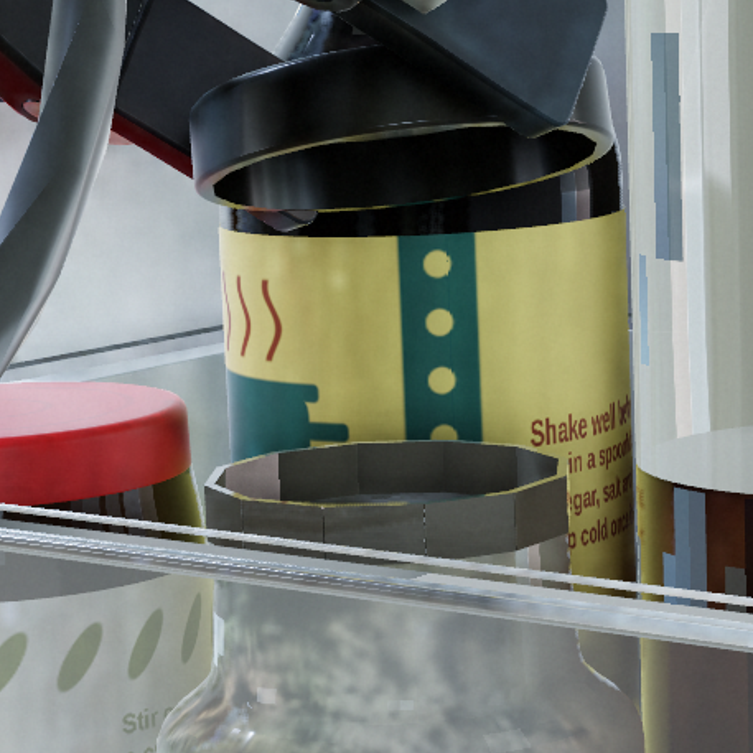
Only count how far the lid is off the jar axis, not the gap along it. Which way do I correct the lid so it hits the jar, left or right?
left
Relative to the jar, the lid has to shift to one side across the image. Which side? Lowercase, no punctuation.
left
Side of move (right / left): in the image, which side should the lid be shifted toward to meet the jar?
Left
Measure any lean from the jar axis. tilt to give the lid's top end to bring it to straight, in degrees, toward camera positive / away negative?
+16°
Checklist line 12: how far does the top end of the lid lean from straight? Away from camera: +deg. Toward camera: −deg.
16°
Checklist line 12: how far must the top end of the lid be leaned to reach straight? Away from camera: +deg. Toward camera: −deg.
-16°
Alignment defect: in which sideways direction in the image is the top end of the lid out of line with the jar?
Left
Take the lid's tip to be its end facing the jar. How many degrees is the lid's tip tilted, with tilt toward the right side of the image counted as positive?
4°
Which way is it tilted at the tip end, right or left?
right
